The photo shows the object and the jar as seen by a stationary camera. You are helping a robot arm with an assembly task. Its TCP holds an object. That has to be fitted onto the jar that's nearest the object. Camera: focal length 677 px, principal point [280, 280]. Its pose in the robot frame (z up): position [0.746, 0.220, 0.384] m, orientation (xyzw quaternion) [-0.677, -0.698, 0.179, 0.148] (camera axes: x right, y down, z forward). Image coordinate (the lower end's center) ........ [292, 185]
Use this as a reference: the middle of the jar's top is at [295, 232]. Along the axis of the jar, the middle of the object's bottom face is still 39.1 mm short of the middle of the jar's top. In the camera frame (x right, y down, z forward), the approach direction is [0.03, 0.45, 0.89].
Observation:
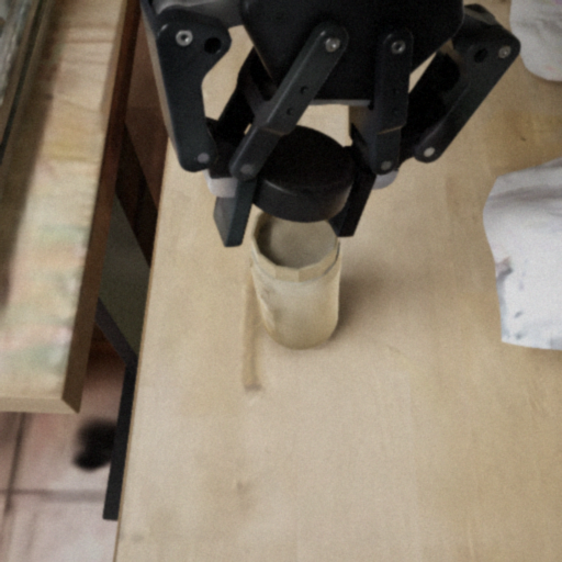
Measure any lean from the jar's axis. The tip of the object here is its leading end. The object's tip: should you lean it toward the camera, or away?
away

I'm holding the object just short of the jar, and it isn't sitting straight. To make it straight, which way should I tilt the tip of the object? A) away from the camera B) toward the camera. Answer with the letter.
A

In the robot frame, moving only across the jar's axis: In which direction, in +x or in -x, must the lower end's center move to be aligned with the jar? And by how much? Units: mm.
0.3 mm +x

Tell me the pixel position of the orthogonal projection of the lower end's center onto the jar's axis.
[293, 185]

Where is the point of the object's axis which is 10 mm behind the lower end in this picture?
[297, 166]

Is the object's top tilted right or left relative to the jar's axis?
Right

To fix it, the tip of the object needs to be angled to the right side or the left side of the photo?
It needs to be angled to the right side.

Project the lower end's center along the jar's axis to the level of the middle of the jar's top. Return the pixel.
[293, 231]

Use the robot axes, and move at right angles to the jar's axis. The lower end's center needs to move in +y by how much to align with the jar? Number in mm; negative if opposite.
0.6

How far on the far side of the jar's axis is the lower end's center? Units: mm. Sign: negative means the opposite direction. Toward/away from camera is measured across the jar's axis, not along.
0.4

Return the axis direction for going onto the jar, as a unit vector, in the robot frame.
[0.00, 0.00, -1.00]

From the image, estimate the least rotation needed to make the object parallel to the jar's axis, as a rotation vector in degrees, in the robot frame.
[13, 18, 0]

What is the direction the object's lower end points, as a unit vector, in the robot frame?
[0.31, -0.23, -0.92]

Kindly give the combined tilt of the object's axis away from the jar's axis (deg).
23
